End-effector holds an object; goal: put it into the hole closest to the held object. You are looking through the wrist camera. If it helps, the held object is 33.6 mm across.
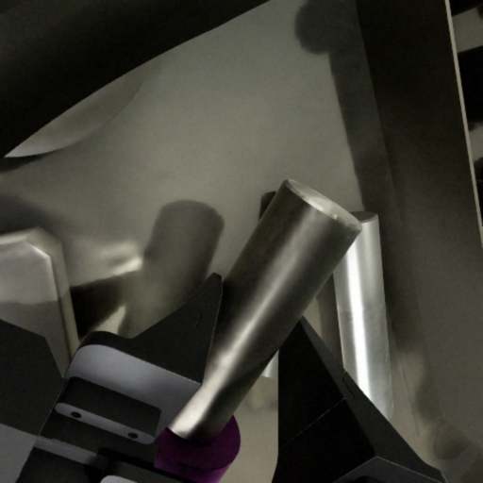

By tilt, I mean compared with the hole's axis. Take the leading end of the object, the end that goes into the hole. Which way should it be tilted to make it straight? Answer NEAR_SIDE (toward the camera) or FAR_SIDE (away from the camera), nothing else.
NEAR_SIDE
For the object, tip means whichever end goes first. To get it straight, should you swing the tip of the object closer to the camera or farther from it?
closer
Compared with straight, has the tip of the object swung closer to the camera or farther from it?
farther
